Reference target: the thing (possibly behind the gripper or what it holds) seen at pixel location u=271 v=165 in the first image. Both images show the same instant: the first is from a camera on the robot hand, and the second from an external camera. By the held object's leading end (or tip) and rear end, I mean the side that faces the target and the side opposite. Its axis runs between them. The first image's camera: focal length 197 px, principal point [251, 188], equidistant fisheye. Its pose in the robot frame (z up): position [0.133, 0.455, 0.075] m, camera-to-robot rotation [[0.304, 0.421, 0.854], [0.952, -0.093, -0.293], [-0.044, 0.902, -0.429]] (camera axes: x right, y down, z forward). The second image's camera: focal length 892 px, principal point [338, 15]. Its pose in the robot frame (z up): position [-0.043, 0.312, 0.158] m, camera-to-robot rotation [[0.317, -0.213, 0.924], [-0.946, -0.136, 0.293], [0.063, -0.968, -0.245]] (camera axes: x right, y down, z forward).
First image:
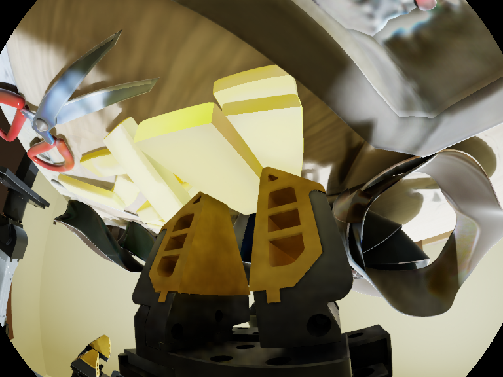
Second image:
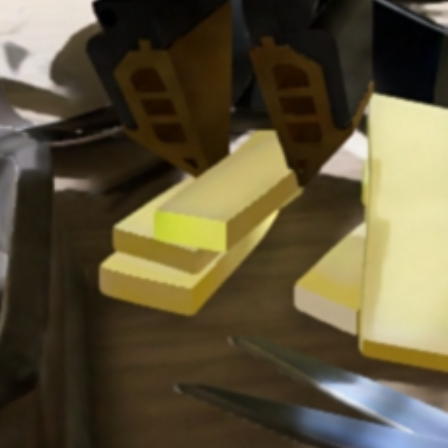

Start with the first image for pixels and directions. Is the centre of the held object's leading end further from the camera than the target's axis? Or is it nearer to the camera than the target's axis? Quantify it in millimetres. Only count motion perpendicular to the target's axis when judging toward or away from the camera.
6.2 mm nearer
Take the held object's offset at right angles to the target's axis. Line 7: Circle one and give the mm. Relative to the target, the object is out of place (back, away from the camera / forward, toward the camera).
Forward, toward the camera, 6.2 mm
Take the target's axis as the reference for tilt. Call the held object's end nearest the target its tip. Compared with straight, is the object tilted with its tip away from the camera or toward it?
It's tilted with its tip toward the camera.
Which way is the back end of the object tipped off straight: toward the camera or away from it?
The back end is tipped away from the camera.
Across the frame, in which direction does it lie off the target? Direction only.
left
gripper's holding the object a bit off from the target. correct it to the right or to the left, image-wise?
to the right
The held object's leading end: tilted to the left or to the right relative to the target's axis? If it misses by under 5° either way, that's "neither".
left
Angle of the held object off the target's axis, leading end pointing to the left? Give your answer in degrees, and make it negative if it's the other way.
10
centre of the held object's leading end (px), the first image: [231, 169]
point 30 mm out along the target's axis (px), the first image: [271, 219]
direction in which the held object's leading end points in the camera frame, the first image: [-0.13, -0.91, 0.40]
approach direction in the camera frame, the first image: [0.04, -0.90, 0.43]
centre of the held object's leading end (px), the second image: [251, 196]
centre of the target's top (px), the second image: [219, 191]
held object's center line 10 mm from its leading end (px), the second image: [248, 166]
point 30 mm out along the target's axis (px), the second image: [222, 111]
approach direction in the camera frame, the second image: [-0.06, 0.97, 0.24]
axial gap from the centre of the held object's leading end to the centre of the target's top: 7.3 mm
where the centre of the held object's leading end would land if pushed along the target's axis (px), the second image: [250, 216]
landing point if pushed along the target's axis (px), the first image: [233, 157]
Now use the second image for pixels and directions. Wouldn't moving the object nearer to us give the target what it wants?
No
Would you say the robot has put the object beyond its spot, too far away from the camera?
No
